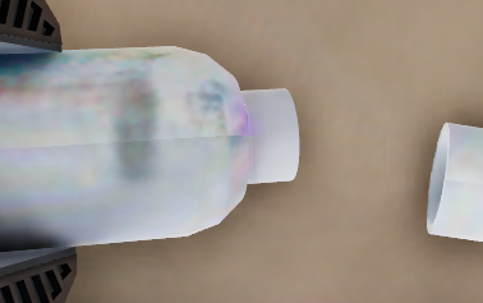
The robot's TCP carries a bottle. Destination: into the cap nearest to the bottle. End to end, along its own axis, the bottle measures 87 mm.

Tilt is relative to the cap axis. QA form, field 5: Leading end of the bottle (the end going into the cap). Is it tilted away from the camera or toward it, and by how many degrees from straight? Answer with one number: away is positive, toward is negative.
13°
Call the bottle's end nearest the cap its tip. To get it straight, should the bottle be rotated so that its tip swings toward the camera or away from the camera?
Toward the camera
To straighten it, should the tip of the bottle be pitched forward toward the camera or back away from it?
The tip should be pitched forward toward the camera.
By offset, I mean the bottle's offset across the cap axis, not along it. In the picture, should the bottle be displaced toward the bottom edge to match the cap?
Yes
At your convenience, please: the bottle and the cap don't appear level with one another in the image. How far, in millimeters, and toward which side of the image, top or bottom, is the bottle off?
Toward the top, 3.4 mm
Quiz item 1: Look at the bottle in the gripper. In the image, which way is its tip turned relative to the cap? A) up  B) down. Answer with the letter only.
A
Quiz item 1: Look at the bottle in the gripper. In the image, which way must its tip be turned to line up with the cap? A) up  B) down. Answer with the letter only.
B
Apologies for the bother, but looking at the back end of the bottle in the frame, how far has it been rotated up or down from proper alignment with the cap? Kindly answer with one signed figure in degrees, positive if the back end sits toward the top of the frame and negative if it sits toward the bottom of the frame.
-12°
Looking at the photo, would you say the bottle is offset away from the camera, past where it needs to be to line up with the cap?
No
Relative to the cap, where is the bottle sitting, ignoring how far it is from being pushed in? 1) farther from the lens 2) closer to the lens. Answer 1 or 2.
2
